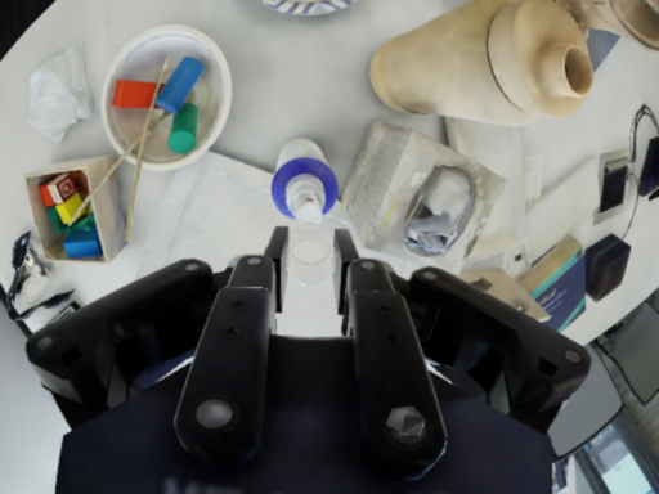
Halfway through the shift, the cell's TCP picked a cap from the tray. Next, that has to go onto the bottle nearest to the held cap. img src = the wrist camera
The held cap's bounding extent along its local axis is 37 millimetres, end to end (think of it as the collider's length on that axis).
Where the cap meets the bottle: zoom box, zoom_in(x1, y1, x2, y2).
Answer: zoom_in(270, 150, 430, 310)
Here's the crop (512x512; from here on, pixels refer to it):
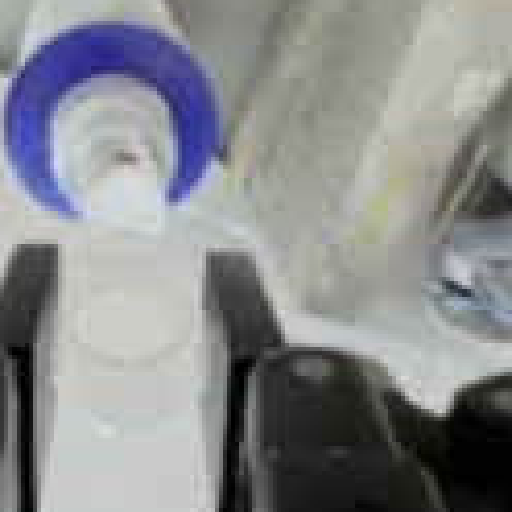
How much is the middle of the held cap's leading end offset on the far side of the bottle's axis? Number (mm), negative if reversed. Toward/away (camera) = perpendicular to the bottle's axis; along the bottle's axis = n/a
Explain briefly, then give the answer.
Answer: Leading end at (127, 299), bottle at (123, 211)
Gap along the axis ≈ 19.8 mm
Pushed straight on, it lands at (121, 251)
Its miss has a component of 38.8 px farther from the camera
Scale that way ≈ 5.06 px/mm
Offset = 38.8 / 5.06 = 7.7 mm
=> 7.7
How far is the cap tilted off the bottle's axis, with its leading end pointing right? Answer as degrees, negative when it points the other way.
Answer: 1
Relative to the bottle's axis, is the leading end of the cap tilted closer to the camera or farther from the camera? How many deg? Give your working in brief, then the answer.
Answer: If it were straight, the cap would be seen about 27° from end-on
It's seen about 12° from end-on
Its rear end leans 27 - 12 = 15° closer to the camera, so its leading end points farther from the camera
=> farther, 15°
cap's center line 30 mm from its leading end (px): (129, 346)
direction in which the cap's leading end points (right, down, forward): [-0.07, -0.22, 0.97]
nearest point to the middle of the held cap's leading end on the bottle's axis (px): (130, 256)
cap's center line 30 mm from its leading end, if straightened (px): (140, 397)
